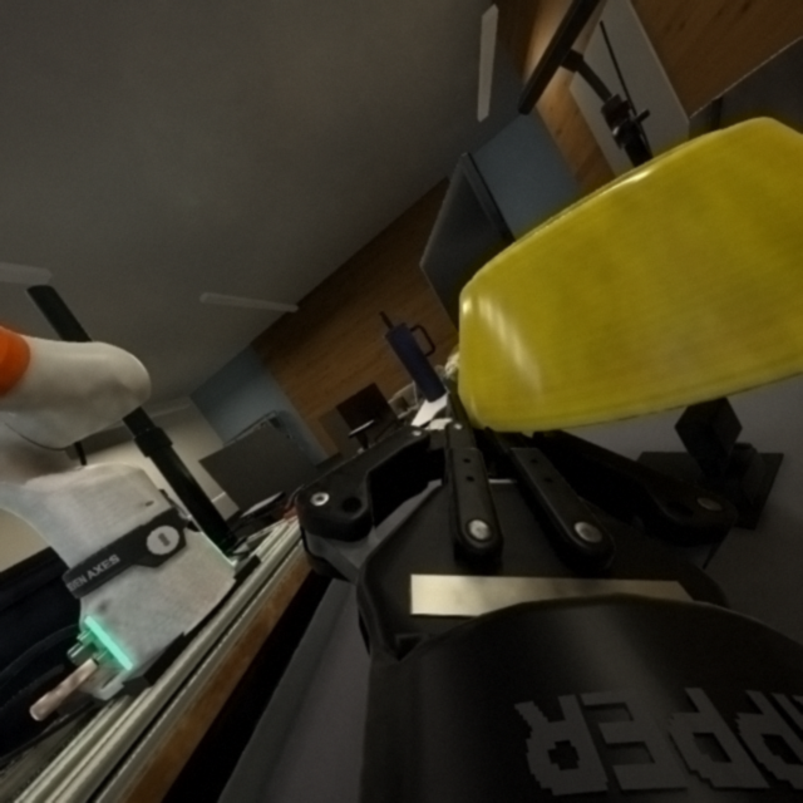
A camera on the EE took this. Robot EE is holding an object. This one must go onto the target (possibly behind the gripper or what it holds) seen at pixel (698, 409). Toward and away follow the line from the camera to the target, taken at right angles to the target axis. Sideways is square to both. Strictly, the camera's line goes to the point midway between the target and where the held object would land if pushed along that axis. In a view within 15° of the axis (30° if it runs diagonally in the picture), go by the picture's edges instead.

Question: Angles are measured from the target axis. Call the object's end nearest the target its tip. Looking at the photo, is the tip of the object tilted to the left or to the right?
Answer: To the left.

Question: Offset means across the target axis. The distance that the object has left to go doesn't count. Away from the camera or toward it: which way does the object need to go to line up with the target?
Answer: away

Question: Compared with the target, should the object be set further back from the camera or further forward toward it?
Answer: Further back

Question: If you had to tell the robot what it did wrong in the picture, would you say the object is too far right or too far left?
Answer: I'd say it's too far left.

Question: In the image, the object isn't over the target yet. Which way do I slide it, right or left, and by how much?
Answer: Right, 17 mm
